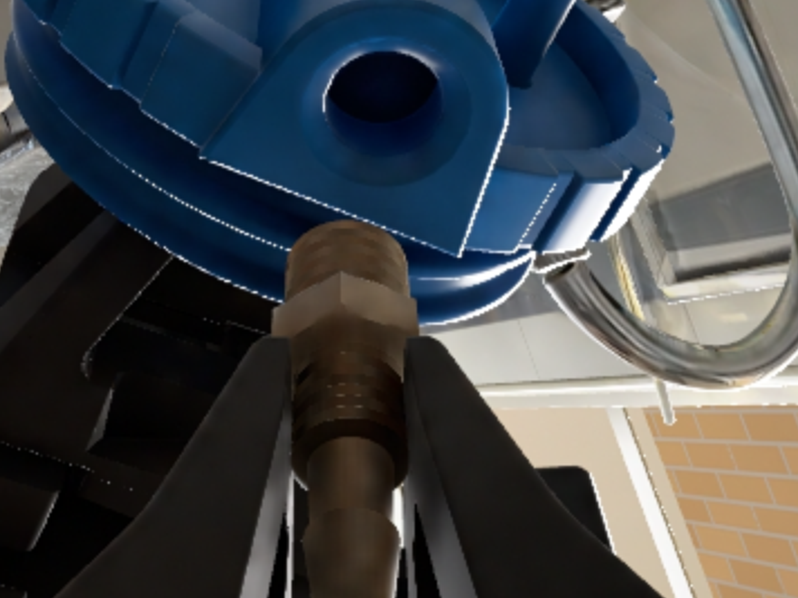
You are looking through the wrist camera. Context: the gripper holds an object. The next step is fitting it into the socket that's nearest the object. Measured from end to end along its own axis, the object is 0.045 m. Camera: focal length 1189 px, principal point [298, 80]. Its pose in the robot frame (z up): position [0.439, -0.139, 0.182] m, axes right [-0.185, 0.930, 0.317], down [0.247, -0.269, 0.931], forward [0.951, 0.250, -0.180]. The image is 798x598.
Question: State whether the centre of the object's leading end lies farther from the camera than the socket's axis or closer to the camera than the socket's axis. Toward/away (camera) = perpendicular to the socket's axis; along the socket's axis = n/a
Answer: farther

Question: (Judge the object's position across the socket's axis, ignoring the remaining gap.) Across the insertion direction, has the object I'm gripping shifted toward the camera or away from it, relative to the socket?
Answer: It has shifted away from the camera.

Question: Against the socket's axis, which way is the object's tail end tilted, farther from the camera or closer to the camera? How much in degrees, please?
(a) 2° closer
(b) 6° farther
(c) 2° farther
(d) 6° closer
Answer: c

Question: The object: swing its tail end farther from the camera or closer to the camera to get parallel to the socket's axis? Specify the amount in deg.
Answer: 2° closer

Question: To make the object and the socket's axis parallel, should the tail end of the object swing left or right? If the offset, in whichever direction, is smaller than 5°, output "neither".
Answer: neither

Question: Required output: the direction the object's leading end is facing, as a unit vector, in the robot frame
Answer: [0.71, 0.37, -0.60]

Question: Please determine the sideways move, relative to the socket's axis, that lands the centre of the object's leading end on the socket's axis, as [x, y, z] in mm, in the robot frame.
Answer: [-9.9, 5.8, -9.0]

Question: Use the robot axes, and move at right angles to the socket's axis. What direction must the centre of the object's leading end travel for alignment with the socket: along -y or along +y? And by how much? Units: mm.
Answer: 5.8 mm +y

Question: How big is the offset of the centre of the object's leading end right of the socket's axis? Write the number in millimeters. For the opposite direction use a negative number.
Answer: -5.6

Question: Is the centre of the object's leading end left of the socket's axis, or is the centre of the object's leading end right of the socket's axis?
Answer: left

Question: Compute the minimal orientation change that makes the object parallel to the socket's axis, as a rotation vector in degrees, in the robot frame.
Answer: [0, -2, -1]
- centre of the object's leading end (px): [346, 266]
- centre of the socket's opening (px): [384, 114]
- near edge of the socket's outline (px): [380, 44]
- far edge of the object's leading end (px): [350, 313]
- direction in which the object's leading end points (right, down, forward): [0.02, -0.48, 0.88]
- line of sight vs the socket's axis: 29°
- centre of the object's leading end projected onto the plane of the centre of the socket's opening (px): [344, 217]
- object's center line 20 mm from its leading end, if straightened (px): [351, 389]
